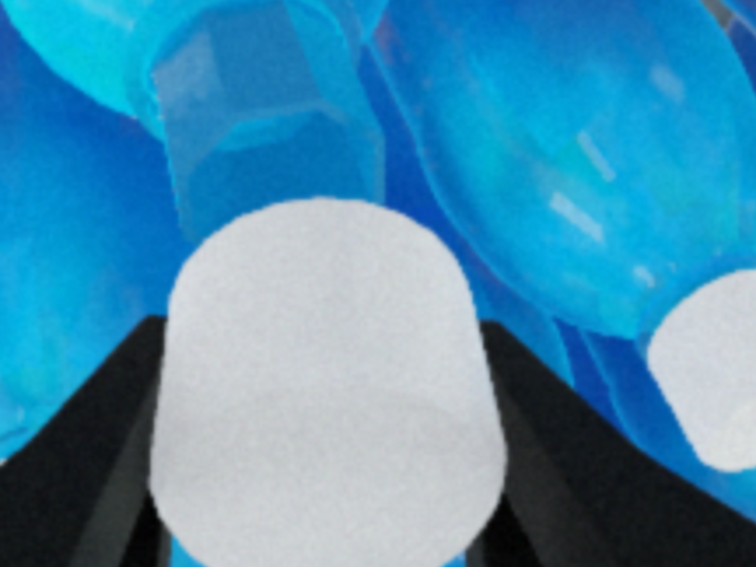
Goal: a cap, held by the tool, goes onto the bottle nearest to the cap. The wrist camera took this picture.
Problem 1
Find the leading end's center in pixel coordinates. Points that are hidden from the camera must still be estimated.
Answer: [320, 324]
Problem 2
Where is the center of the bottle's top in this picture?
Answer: [283, 189]
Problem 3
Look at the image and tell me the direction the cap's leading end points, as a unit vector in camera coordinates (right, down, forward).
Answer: [0.00, -0.44, 0.90]
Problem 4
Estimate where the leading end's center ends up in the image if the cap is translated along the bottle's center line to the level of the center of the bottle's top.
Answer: [283, 205]
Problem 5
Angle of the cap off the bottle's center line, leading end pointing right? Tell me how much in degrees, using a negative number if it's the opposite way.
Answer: +9
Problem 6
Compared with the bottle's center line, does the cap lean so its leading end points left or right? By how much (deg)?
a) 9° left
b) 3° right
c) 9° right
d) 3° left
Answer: c
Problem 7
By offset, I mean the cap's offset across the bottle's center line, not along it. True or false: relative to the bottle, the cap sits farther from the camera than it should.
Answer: True
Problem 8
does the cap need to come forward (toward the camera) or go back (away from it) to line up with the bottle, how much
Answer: forward, 2 mm
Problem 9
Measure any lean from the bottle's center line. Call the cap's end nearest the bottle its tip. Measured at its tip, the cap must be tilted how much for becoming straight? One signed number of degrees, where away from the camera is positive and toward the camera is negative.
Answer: -11°
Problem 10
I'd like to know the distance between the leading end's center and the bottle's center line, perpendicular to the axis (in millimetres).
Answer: 2 mm
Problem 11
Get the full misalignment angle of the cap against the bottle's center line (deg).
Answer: 14°
